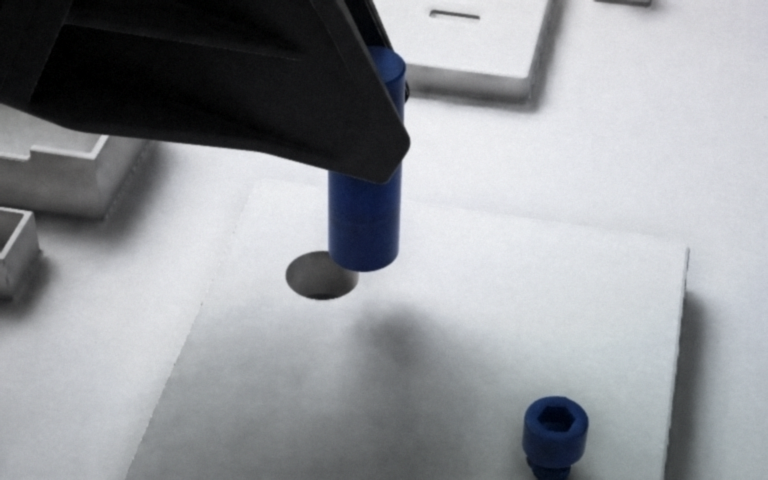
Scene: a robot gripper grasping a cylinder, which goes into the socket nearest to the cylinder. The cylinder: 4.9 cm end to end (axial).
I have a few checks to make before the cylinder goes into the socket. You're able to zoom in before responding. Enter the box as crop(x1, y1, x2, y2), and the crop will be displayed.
crop(230, 100, 510, 380)
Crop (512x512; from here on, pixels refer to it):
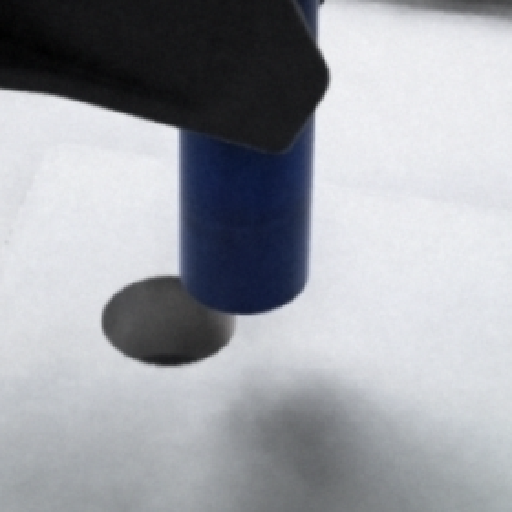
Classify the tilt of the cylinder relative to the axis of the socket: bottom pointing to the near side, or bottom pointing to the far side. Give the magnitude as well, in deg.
Near side, 1°
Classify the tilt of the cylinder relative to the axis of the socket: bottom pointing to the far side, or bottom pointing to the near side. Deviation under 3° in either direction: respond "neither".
neither
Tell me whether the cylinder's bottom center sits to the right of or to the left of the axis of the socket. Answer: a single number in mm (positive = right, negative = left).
+9
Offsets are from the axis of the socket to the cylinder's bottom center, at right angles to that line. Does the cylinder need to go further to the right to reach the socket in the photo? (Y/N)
N
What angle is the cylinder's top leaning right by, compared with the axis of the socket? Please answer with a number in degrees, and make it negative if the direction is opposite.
0
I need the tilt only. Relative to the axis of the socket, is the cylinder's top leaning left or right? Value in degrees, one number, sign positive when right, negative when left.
0
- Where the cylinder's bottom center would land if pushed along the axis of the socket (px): (243, 357)
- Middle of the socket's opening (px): (169, 319)
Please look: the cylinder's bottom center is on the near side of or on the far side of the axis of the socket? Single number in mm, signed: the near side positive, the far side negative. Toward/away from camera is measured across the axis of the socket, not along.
+7
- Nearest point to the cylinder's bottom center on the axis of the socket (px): (168, 237)
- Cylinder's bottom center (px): (244, 274)
